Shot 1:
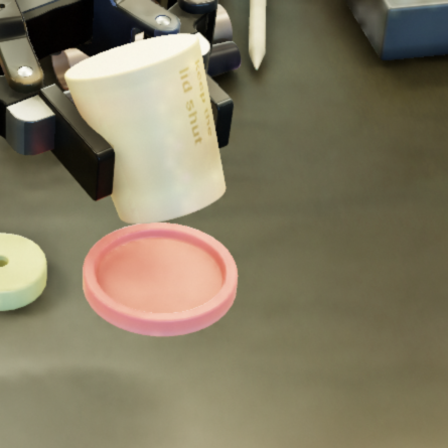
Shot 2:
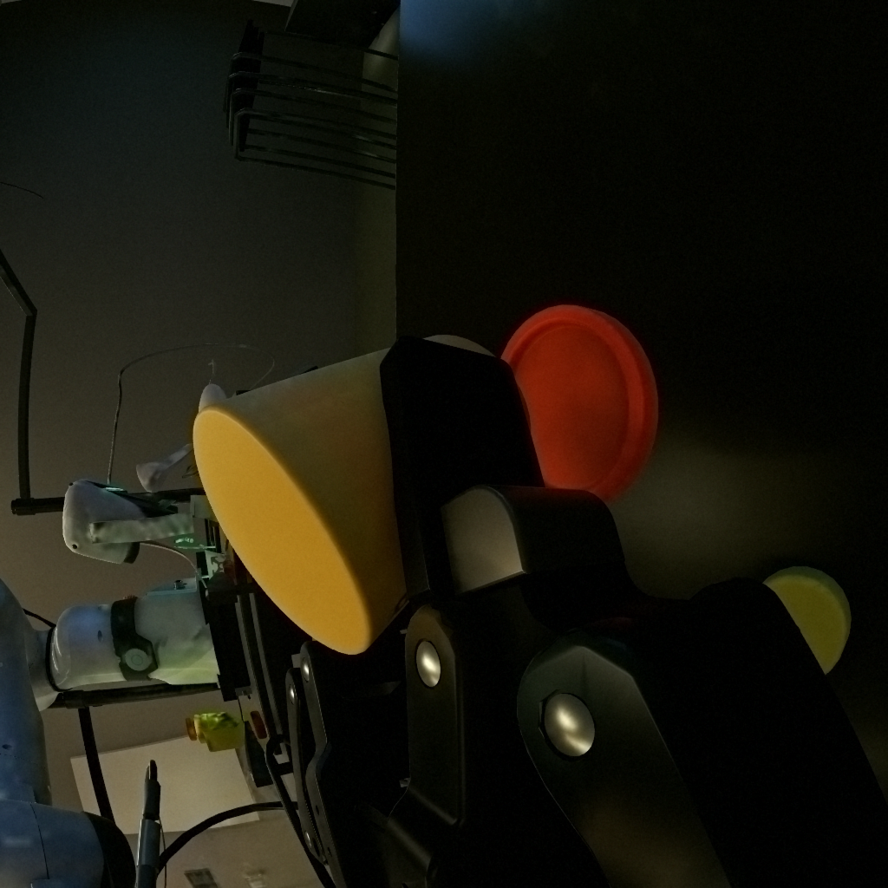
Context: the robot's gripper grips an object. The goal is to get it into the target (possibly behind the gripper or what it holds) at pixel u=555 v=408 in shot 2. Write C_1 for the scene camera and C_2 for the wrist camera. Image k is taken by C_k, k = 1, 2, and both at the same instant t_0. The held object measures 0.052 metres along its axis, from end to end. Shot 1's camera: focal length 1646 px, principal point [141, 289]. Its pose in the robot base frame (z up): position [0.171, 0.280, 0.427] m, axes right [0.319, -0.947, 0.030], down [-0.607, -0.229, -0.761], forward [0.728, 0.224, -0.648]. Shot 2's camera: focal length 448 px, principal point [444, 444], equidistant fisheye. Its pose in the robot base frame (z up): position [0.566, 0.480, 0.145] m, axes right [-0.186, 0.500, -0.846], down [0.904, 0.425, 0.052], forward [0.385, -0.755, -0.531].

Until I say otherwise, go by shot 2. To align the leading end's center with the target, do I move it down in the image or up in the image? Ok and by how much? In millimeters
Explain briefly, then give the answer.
Leading end at [458, 414], target at [555, 408]
Gap along the axis ≈ 28.1 mm
Pushed straight in, it lands at [546, 413]
Its miss has a component of 4.9 px down in the image
Scale that way ≈ 3.82 px/mm
Offset = 4.9 / 3.82 = 1.3 mm
So: up, 1.3 mm

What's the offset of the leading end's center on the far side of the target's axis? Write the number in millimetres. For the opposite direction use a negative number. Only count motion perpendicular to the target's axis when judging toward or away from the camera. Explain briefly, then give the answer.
Shot 2: leading end at [458, 414], target at [555, 408]
Shot 1: leading end at [172, 203], target at [160, 269]
Let g be the gap along the axis, d the offset away from shot 2's camera, and s the offset downward in shot 2
s ≈ 1.3 mm
In shot 2 it looks 21.7 mm out along the axis: 0.69 g + 0.72 d - 0.01 s = 21.7
In shot 1 it looks 3.1 mm across the axis (right is positive): 0.99 d - 0.1 s = 3.1
Solving: g = 28.1 mm, d = 3.3 mm
So: 3.3

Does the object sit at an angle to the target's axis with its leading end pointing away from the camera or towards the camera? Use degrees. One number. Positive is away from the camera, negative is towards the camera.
17
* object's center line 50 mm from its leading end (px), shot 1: [132, 62]
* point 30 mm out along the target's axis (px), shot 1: [163, 201]
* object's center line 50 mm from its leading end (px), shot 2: [276, 534]
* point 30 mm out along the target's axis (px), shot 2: [459, 408]
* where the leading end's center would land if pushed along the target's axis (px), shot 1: [169, 266]
